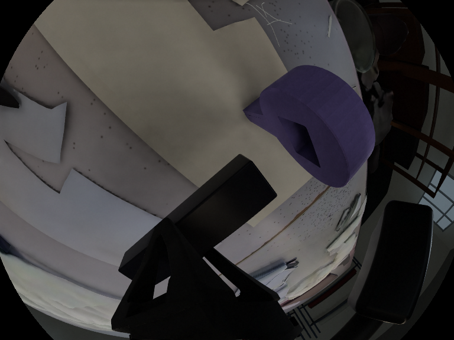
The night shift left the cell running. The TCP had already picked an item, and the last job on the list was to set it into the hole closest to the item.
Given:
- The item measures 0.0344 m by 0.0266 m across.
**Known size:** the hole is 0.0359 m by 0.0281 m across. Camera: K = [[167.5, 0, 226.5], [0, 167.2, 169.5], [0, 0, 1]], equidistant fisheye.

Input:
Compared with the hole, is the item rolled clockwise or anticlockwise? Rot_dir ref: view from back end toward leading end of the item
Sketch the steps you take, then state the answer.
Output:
Across its leading end, its midline runs from [245, 155] to [270, 189]
Matched to the hole, that would run from [247, 157] to [268, 186]
So it's rolled about 13° anticlockwise
So: anticlockwise

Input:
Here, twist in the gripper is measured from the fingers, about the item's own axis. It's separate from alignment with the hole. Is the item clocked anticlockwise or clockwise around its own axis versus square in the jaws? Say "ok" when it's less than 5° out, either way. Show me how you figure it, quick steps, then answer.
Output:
Across its leading end, its midline runs from [245, 155] to [270, 189]
Square in the fingers, that would run from [247, 157] to [267, 186]
So it's rolled about 15° anticlockwise
So: anticlockwise

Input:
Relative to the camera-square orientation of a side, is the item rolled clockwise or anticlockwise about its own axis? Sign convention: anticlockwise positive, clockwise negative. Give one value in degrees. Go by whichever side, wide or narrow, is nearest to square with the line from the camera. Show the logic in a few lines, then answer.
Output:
Across its leading end, its midline runs from [245, 155] to [270, 189]
Square to the camera, that would run from [243, 155] to [274, 191]
So it's rolled about 28° clockwise
So: -28

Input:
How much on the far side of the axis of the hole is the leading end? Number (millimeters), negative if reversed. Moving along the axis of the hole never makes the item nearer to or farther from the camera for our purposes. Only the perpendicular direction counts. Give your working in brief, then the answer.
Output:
Leading end at [258, 173], hole at [300, 141]
Gap along the axis ≈ 33.6 mm
Pushed straight in, it lands at [292, 144]
Its miss has a component of 7.4 px further from the camera
Scale that way ≈ 0.47 px/mm
Offset = 7.4 / 0.47 = 15.7 mm
So: 15.7

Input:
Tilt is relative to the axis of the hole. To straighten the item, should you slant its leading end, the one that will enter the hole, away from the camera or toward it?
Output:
toward

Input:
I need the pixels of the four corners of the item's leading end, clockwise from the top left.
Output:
[239, 152], [251, 159], [278, 196], [263, 183]

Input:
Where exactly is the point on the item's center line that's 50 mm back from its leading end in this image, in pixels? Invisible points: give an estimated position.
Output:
[206, 216]

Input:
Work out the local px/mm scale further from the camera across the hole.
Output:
0.5

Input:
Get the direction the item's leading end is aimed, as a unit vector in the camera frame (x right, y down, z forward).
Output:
[0.76, -0.65, -0.02]

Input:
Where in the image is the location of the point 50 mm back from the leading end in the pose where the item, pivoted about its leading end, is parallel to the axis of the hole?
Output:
[207, 215]

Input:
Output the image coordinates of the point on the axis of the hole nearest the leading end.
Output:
[262, 175]
